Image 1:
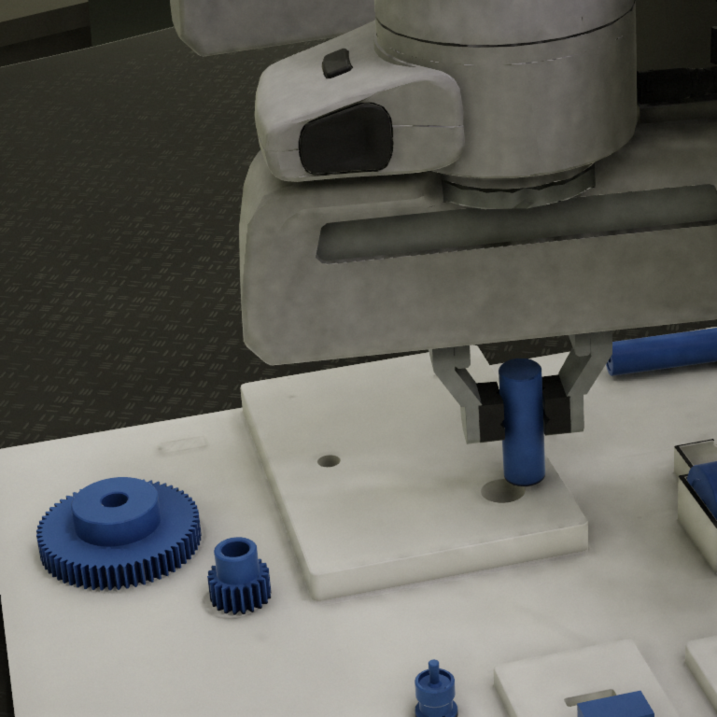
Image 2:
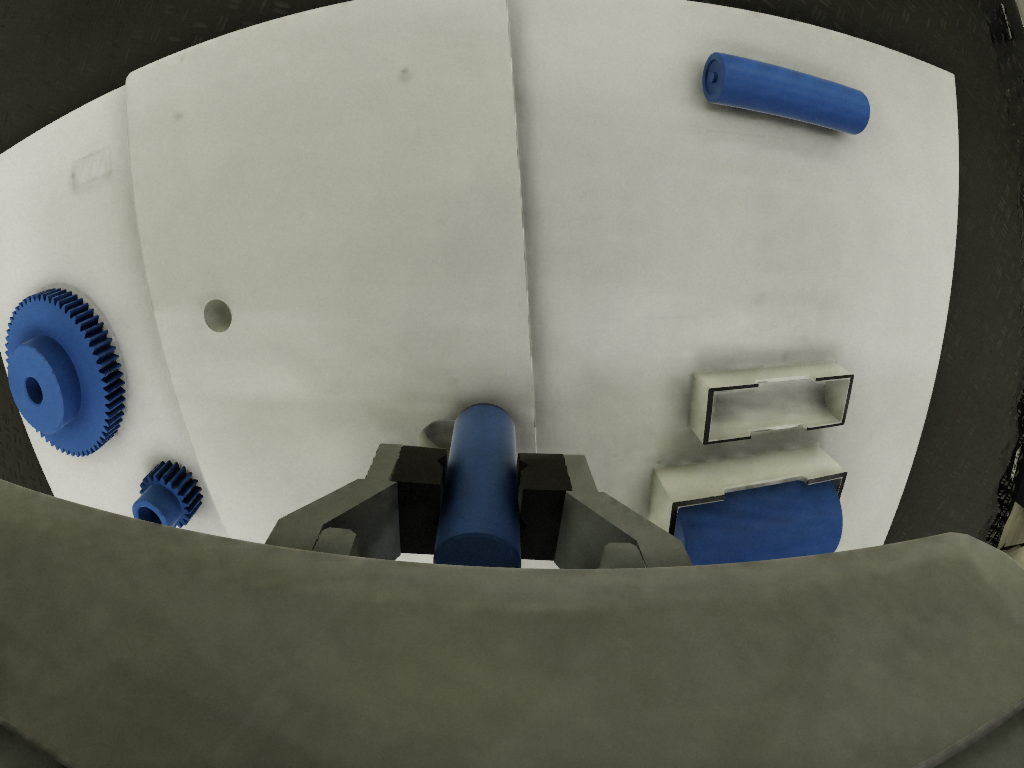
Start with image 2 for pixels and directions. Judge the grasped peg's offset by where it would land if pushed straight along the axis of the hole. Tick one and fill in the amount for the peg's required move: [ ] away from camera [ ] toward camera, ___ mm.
Away from camera, 7 mm

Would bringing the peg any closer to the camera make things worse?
Yes

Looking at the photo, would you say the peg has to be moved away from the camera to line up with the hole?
Yes

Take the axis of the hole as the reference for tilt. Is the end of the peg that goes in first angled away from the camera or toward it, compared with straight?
toward

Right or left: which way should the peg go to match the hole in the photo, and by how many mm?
Left, 9 mm

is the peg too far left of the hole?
no

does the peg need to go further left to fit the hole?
yes
